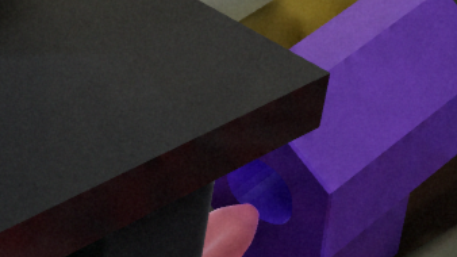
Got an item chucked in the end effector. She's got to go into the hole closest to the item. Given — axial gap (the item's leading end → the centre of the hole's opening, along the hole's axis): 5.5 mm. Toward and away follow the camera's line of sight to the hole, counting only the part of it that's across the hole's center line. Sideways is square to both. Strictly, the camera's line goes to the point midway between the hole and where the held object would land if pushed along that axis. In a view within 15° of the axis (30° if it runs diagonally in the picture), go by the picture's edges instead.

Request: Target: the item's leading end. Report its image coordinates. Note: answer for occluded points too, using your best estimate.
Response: (252, 210)
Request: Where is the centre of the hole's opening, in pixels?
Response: (259, 189)
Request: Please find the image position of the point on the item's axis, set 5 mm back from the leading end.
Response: (229, 230)
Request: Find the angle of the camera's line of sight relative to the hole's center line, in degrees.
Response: 53.4°
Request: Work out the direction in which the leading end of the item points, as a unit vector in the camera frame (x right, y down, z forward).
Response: [0.65, -0.54, 0.54]
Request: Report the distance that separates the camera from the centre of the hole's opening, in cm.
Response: 29.9 cm
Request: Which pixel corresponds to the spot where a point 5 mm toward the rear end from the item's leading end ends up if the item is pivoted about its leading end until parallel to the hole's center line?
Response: (229, 228)
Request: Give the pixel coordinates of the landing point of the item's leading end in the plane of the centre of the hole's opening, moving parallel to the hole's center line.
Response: (276, 192)
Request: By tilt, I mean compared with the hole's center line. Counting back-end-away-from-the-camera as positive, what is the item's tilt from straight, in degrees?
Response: 5.0 degrees
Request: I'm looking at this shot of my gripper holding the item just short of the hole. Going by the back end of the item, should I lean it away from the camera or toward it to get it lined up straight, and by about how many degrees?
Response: Toward the camera, 5.0°
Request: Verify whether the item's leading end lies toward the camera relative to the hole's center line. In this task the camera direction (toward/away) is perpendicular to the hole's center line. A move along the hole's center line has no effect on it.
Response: yes
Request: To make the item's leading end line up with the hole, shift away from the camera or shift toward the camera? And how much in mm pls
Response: away, 2.9 mm
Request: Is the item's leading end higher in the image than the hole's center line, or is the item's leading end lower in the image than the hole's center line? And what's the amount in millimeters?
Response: lower, 1.9 mm
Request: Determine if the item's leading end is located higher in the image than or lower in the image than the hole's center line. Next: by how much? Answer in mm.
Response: lower, 1.9 mm
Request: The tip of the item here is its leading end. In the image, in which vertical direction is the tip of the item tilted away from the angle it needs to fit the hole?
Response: Up
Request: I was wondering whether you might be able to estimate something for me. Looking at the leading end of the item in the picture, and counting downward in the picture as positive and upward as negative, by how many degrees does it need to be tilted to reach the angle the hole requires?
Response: +2.5°
